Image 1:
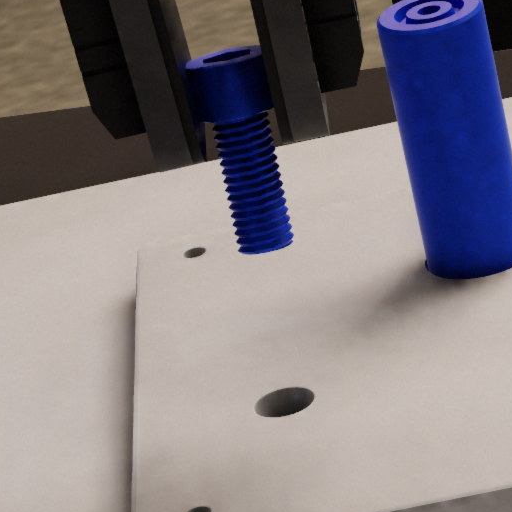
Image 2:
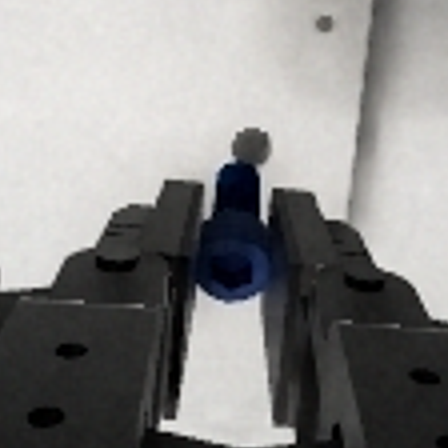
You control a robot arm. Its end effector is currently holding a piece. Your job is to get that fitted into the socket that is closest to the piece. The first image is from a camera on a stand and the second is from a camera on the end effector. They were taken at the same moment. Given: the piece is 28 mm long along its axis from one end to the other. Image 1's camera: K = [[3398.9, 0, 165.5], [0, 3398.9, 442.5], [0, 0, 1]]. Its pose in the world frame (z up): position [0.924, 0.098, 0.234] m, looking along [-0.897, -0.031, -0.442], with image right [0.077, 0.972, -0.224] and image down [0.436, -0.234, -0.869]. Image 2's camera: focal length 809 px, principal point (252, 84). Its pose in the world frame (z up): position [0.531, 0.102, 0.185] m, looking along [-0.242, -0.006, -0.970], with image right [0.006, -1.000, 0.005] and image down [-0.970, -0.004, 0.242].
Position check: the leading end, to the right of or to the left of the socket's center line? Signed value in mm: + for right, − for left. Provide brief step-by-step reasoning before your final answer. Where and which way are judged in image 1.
Leading end at (266, 246), socket at (283, 401)
Gap along the axis ≈ 25.9 mm
Pushed straight in, it lands at (304, 405)
Its miss has a component of 18.7 px right
Scale that way ≈ 6.82 px/mm
Offset = 18.7 / 6.82 = 2.7 mm
So: 2.7
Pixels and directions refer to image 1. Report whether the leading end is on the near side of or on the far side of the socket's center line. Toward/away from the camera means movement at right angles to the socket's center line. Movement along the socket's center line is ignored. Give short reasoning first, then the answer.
Image 1: leading end at (266, 246), socket at (283, 401)
Image 2: leading end at (238, 177), socket at (252, 148)
Let g be the gap along the axis, d the offset away from image 1's camera, and s the offset to the right in image 1
s ≈ 2.7 mm
In image 1 it looks 22.1 mm out along the axis: 0.9 g + 0.44 d = 22.1
In image 2 it looks 5.6 mm out along the axis: 0.32 g + 0.95 d - 0.03 s = 5.6
Solving: g = 25.9 mm, d = -2.7 mm
So: near side
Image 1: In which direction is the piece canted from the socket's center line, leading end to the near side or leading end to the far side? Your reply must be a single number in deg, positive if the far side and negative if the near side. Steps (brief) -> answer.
Leading end at (266, 246)
20 mm back along its center line: (238, 111)
If it were straight, that would be at (236, 119)
The difference has a component of 9.6 px to the far side
At about 2.57 px/mm, that's 9.6 / 2.57 = 3.7 mm
Its tail end leans asin(3.7 / 20) = 11° that way, so its leading end points to the near side
So: -11
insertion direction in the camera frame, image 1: [0.22, 0.87, 0.44]
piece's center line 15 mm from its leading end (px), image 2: (235, 223)
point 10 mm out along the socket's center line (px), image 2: (252, 163)
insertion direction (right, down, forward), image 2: [-0.01, -0.24, 0.97]
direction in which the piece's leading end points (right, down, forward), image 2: [0.02, -0.42, 0.91]
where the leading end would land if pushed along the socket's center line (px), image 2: (239, 136)
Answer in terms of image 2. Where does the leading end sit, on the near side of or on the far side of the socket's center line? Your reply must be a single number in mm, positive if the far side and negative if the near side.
-2.7
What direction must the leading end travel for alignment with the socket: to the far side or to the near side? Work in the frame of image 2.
far side
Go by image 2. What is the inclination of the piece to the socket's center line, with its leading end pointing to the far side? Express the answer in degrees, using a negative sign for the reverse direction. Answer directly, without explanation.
-11
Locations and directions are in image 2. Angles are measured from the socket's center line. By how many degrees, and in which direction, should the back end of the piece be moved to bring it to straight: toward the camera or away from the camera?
11°, toward the camera
